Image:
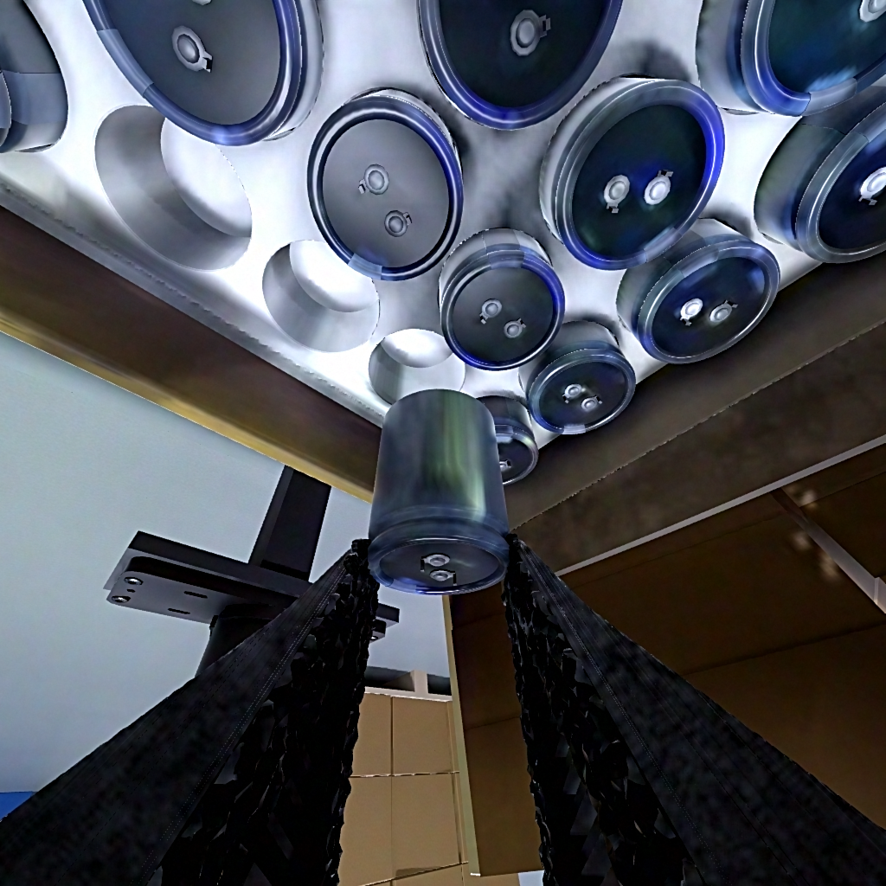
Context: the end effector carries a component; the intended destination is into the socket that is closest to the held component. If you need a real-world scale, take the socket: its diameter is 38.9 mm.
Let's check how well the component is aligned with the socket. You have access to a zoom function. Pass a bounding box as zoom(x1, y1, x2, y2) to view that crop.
zoom(280, 310, 660, 690)
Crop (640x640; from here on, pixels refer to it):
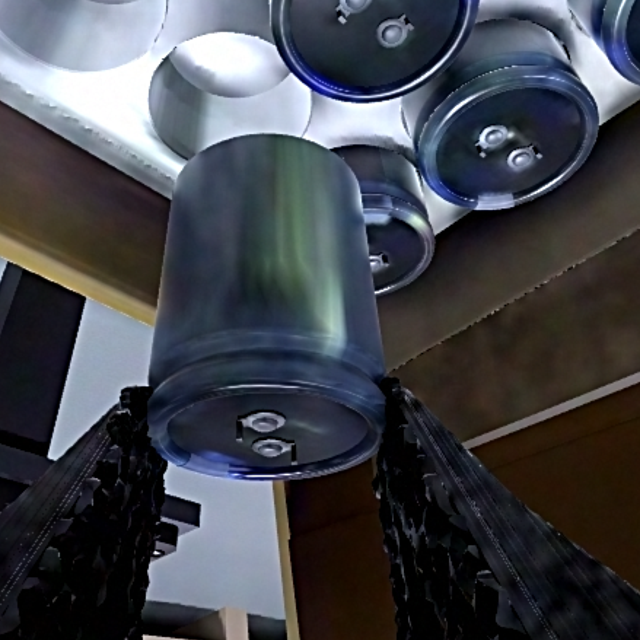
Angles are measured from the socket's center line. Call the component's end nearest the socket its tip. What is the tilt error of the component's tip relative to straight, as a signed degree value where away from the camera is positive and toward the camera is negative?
-4°
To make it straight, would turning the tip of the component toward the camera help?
No
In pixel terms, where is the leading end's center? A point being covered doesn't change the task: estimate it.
(266, 200)
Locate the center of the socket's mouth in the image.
(229, 108)
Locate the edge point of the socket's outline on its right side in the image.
(311, 110)
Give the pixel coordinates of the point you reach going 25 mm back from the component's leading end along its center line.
(266, 302)
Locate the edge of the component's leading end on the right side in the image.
(358, 202)
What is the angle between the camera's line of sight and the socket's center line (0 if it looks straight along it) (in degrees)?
35
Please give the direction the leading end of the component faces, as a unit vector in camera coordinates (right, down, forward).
[-0.01, -0.76, 0.65]
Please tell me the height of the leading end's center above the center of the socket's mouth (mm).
32.3
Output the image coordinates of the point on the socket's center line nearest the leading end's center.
(224, 200)
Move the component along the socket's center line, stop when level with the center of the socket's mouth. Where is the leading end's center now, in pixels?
(265, 109)
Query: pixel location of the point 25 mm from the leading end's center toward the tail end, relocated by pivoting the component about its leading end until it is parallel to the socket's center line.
(267, 297)
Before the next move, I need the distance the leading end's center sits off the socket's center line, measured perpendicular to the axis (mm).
8.5
